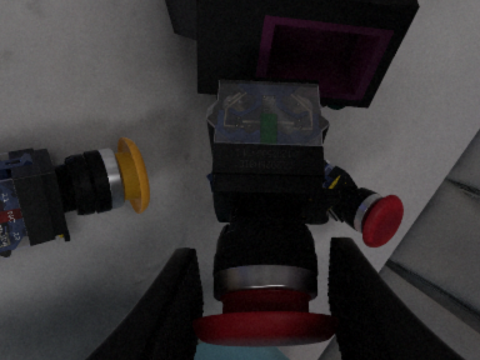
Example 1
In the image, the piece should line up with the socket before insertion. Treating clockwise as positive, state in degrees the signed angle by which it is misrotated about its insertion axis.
-5°

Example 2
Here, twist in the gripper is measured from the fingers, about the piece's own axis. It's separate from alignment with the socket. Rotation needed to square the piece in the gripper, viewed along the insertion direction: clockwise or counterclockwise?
Counterclockwise

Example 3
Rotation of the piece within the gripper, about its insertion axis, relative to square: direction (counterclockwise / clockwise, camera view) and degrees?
clockwise, 6°

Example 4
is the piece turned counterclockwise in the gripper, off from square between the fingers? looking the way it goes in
no

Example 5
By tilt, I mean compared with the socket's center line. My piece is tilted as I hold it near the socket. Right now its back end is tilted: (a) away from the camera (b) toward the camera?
a

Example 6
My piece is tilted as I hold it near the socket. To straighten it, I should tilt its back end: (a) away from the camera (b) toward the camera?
b

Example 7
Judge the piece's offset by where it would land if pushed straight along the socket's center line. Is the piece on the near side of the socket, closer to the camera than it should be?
Yes

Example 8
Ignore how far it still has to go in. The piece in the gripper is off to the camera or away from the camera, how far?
To the camera, 2 mm.

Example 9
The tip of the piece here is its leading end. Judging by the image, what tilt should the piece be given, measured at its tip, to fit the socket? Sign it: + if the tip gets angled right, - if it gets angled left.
-2°

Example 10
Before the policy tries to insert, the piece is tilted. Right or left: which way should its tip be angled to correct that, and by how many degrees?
Left, 2 degrees

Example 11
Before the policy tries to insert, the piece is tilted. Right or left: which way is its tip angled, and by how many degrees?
Right, 2 degrees

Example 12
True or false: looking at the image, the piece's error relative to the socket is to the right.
False

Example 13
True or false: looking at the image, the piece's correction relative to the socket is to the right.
True
